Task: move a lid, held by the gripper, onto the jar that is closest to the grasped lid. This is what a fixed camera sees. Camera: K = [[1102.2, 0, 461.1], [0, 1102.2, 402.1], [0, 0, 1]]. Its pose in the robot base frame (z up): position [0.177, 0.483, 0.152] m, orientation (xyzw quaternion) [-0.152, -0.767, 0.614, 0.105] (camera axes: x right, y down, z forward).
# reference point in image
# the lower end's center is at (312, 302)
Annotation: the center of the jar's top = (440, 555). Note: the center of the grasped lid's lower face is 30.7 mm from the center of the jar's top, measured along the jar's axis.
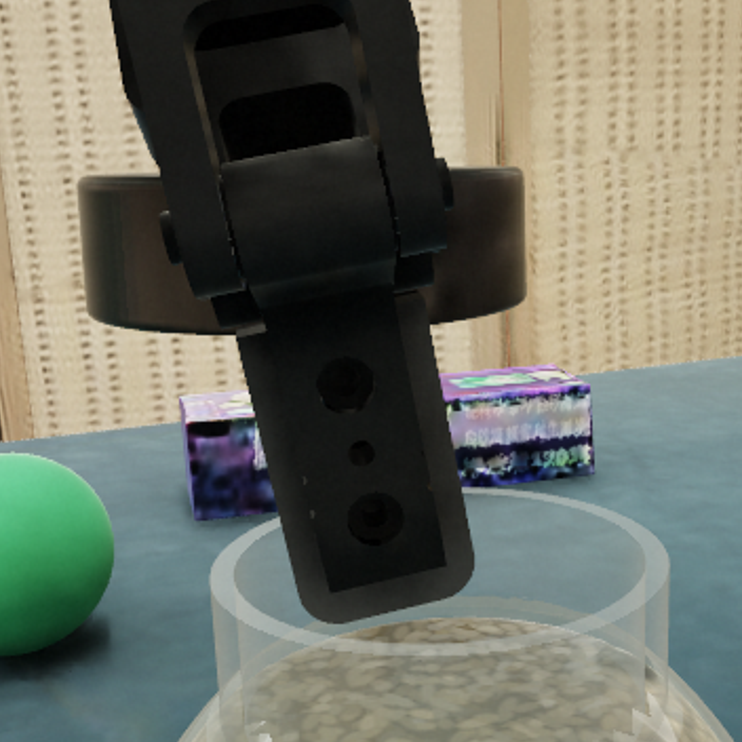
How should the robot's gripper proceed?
Shift the lid 16.6 mm right and 30.0 mm towards the camera. Then slide it straight on.
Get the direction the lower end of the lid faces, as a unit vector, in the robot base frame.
[0.01, 0.00, -1.00]
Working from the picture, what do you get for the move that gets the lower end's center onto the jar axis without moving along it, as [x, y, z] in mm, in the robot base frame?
[-7.6, 33.4, 0.0]
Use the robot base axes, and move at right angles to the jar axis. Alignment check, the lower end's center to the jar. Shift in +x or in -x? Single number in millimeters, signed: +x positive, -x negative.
-7.6
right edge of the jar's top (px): (663, 542)
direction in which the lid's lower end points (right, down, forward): [0.02, 0.98, 0.22]
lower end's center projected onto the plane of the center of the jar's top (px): (323, 494)
